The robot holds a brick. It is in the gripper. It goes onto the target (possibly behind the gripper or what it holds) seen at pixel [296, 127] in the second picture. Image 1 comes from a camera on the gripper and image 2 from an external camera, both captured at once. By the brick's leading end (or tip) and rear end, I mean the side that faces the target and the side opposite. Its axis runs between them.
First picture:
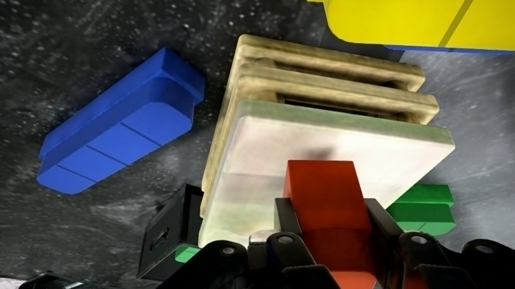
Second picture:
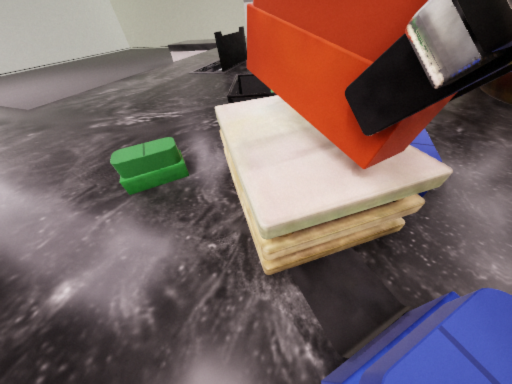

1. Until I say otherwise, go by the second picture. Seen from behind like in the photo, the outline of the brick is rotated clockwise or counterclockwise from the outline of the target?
counterclockwise

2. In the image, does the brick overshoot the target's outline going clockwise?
No.

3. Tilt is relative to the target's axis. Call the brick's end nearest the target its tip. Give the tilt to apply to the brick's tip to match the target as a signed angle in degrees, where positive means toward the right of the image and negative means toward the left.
+8°

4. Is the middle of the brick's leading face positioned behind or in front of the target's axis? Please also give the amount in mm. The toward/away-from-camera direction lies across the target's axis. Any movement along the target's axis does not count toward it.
5.2 mm in front

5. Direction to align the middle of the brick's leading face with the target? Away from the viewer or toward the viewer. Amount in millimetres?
5.2 mm away

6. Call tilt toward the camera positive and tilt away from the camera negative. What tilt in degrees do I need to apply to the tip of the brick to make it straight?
+8°
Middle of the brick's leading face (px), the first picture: [303, 236]
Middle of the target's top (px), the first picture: [300, 208]
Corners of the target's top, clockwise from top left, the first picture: [239, 115], [460, 146], [331, 256], [196, 248]
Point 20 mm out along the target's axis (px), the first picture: [303, 238]
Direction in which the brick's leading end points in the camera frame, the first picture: [-0.02, -0.68, 0.73]
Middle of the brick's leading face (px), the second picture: [308, 101]
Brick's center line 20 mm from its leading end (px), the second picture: [317, 67]
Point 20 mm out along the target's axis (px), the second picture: [299, 100]
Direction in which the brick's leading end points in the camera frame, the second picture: [-0.04, 0.58, 0.81]
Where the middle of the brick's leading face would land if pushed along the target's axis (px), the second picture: [304, 131]
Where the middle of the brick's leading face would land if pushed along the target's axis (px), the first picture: [300, 202]

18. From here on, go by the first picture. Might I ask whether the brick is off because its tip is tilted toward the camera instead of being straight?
No
